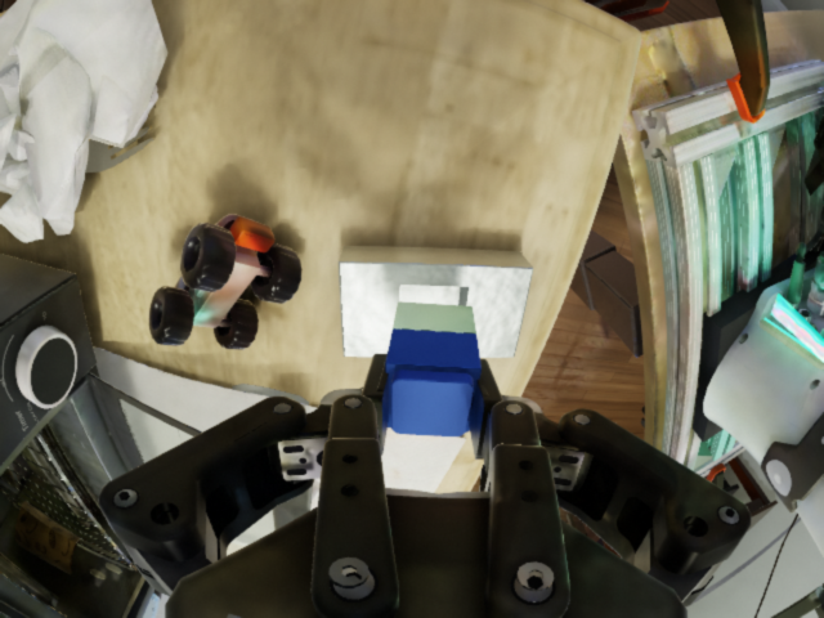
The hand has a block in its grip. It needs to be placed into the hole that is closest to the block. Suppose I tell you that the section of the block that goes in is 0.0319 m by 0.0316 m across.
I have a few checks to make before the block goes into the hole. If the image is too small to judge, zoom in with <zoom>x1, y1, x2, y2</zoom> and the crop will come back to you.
<zoom>300, 250, 530, 480</zoom>
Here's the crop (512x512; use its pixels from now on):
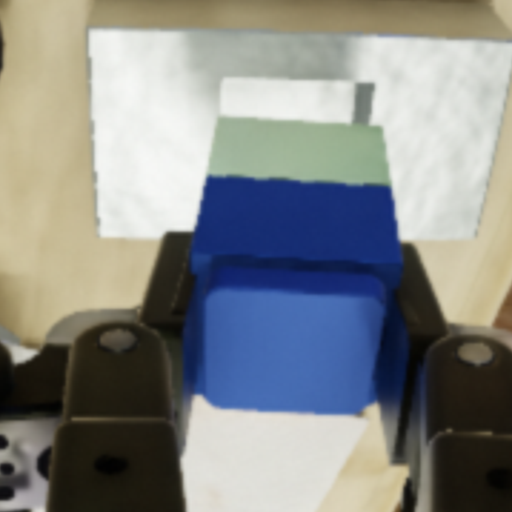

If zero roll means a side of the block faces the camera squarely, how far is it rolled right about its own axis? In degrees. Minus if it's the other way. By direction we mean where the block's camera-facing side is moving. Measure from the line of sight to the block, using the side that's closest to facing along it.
3

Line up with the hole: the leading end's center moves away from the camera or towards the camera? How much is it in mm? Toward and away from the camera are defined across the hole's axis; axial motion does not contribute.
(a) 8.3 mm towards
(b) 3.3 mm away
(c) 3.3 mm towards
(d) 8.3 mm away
b

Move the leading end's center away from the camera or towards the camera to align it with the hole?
away

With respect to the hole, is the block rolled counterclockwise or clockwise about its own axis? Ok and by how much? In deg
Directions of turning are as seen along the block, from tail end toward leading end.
1° counterclockwise

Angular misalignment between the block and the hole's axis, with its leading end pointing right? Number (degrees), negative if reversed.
6

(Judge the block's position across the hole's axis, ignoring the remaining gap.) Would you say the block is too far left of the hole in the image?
Yes

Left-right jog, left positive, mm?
-1.3 mm
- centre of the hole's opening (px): (294, 147)
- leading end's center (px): (295, 189)
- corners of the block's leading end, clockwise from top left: (217, 114), (384, 123), (365, 256), (215, 248)
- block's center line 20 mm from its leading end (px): (295, 252)
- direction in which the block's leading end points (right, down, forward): [0.05, -0.50, 0.87]
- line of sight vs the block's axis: 34°
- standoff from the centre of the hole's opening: 21.6 mm
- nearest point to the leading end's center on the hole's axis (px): (304, 201)
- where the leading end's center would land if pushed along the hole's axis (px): (285, 135)
